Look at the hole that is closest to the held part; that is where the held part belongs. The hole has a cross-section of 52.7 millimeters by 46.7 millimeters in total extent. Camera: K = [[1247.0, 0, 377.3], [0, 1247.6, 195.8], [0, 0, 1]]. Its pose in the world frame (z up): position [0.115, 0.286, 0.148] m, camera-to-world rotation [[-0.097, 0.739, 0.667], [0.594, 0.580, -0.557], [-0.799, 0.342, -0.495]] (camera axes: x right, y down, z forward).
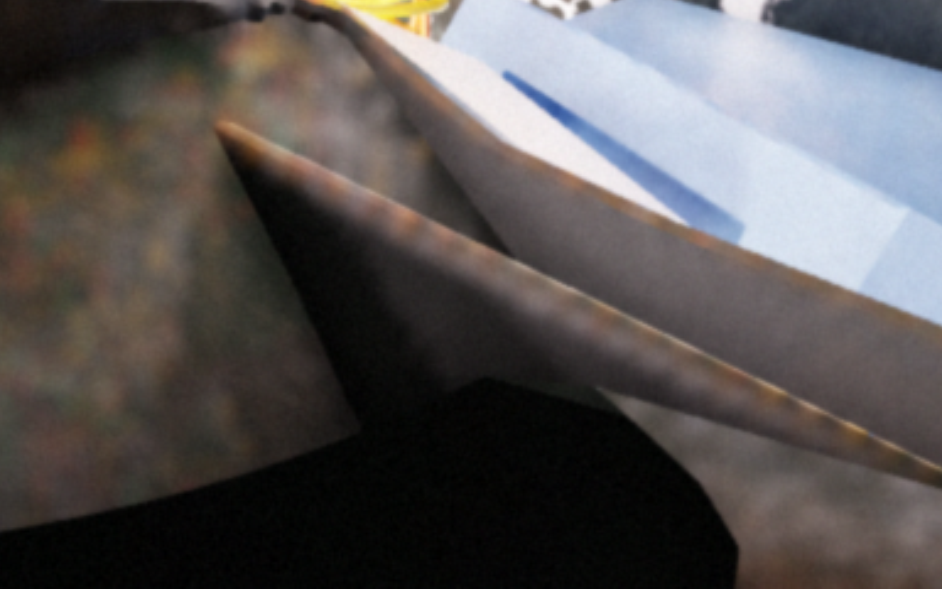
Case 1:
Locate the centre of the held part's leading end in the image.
x=490, y=292

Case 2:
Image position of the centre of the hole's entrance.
x=513, y=299

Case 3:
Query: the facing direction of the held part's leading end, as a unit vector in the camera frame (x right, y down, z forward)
[0.81, 0.26, 0.52]

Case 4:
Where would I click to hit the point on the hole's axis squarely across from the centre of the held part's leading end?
x=492, y=290

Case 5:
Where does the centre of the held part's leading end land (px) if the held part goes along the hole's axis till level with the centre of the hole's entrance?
x=511, y=300

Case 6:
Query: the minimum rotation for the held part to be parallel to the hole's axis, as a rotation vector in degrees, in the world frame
[2, -4, 0]

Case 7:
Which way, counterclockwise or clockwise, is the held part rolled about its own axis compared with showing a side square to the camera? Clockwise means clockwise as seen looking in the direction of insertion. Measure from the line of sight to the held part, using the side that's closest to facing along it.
Clockwise

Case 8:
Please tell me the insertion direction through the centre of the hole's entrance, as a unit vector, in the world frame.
[0.52, 0.36, -0.78]

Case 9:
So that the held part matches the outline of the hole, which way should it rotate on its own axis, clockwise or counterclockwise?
Counterclockwise

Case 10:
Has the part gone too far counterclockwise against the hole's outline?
No

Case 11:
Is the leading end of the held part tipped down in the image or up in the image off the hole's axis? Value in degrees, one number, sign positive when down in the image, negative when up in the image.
-4

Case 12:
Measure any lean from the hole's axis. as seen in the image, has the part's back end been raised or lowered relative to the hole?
it's been lowered.

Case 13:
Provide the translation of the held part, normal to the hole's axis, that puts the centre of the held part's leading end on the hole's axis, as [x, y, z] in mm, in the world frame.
[-0.3, 0.1, -0.1]

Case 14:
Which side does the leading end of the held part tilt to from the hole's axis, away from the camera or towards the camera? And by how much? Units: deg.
0 degrees

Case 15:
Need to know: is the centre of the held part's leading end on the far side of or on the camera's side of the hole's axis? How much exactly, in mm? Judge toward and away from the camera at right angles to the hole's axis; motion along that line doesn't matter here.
0.2 mm to the far side

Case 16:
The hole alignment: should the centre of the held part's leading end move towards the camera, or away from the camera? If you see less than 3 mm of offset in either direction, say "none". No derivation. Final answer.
none
